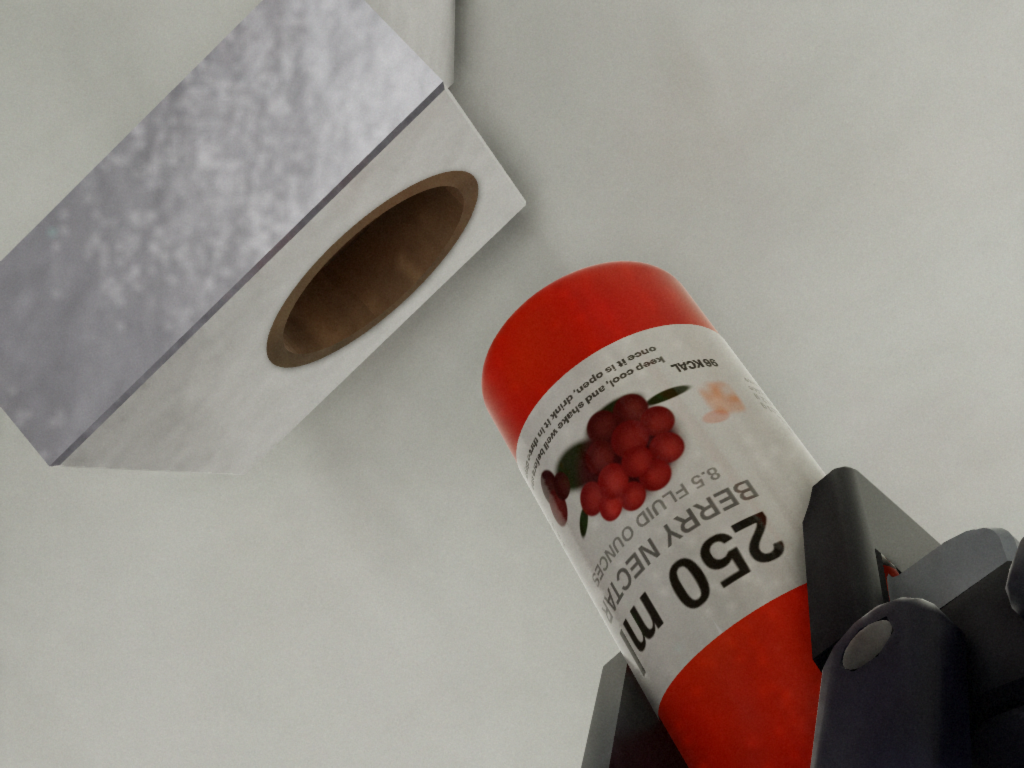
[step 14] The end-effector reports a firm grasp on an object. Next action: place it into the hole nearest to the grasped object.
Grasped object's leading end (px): (576, 337)
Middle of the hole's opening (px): (375, 272)
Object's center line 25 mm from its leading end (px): (664, 470)
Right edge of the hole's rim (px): (461, 192)
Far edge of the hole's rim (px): (402, 295)
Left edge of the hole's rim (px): (290, 352)
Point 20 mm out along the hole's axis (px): (468, 373)
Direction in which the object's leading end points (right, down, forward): [-0.41, -0.70, 0.58]
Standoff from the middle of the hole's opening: 26.7 mm
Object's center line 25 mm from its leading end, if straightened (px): (702, 468)
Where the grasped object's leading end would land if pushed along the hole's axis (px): (450, 204)

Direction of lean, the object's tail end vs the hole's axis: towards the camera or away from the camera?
Towards

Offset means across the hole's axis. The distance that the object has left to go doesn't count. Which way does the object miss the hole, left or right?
right

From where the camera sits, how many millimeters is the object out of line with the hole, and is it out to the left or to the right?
14.5 mm, to the right

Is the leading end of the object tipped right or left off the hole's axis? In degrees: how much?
9° right

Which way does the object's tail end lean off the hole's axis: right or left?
Left
